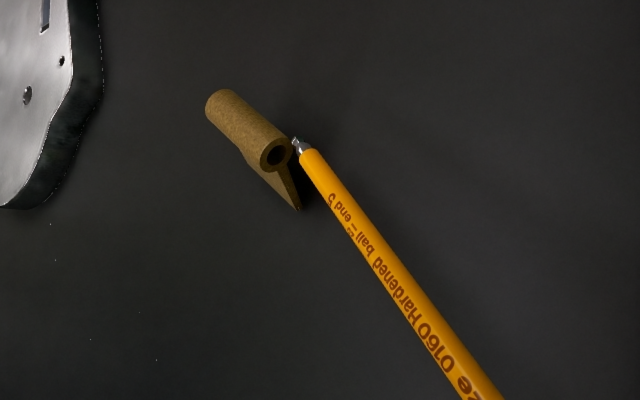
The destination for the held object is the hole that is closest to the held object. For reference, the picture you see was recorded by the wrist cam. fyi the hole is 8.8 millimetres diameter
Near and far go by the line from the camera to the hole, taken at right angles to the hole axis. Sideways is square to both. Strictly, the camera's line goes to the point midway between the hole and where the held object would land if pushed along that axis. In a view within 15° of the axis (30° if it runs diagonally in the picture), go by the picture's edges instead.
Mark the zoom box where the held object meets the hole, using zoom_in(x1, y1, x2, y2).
zoom_in(240, 70, 370, 200)
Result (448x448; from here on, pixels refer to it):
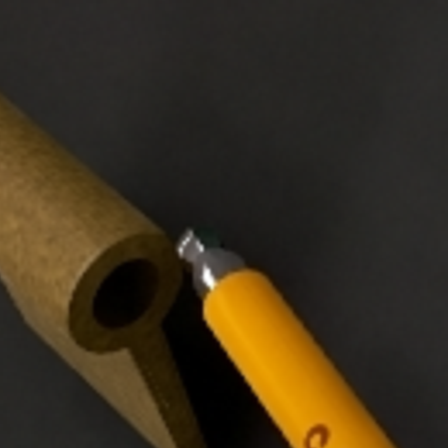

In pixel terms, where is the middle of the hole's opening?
(126, 294)

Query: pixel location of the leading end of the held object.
(193, 240)

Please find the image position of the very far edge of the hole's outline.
(146, 310)

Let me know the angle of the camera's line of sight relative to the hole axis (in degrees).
50°

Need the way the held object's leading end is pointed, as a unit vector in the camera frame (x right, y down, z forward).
[-0.42, -0.61, 0.67]

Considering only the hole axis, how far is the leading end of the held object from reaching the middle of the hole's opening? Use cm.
0.3 cm

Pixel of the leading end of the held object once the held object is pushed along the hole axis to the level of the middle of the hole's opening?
(176, 226)

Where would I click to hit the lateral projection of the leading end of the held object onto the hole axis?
(142, 308)

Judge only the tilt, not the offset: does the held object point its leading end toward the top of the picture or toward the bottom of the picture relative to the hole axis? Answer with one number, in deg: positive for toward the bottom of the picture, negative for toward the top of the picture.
-10

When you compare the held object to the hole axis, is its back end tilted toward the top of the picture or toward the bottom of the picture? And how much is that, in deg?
Down, 10°

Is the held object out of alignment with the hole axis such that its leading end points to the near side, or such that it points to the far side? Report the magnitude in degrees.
Far side, 10°

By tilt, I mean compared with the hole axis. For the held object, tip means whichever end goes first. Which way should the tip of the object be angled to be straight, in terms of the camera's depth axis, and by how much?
Toward the camera, 10°

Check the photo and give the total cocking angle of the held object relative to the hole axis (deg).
14°
